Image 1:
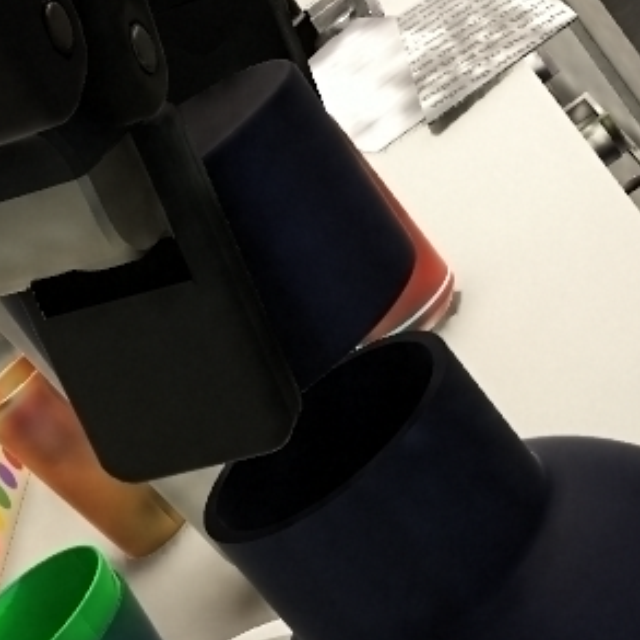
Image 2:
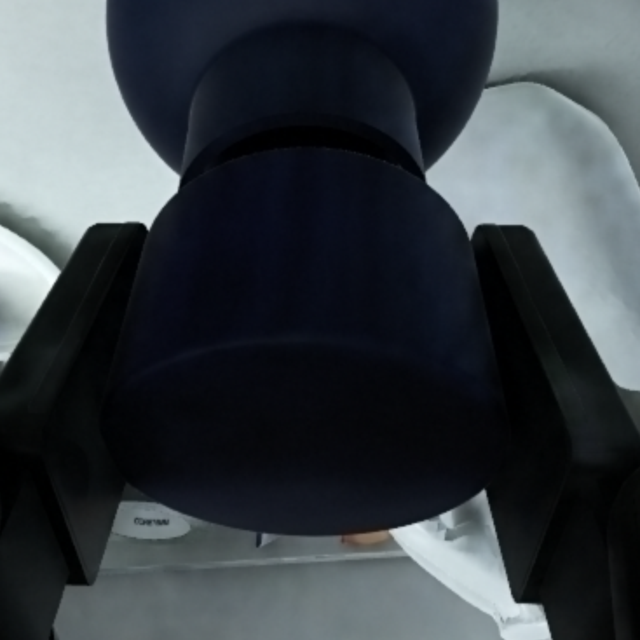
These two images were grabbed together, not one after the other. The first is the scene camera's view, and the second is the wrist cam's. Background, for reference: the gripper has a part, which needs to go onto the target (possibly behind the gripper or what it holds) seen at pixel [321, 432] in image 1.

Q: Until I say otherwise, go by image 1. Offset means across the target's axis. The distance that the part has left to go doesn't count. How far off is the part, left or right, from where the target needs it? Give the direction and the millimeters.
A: 1.3 mm right

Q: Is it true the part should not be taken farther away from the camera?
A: No

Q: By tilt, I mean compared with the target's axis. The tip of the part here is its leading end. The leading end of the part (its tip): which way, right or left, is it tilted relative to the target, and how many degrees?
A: Left, 4°

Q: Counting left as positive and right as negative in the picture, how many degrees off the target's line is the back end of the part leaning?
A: -4°

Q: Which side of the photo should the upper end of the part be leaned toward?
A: The left.
